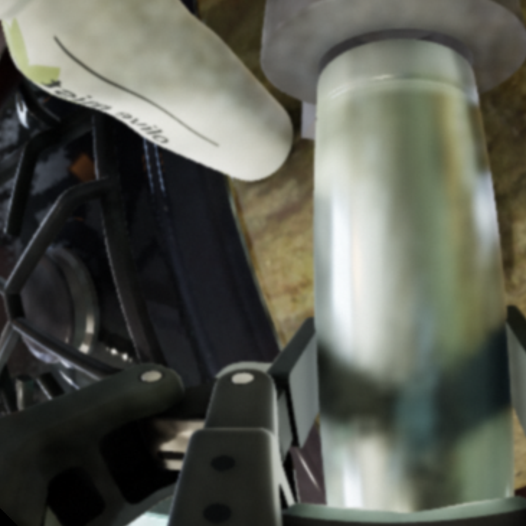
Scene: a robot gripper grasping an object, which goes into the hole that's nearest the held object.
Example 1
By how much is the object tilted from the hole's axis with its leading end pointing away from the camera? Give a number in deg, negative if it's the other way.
9
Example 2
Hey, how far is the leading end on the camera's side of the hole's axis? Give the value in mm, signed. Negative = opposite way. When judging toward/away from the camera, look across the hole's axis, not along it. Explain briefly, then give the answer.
Leading end at (396, 86), hole at (396, 69)
Gap along the axis ≈ 6.6 mm
Pushed straight in, it lands at (395, 69)
Its miss has a component of 0.1 px away from the camera
Scale that way ≈ 1.22 px/mm
Offset = 0.1 / 1.22 = 0.1 mm
=> -0.1
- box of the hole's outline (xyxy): [318, 28, 472, 98]
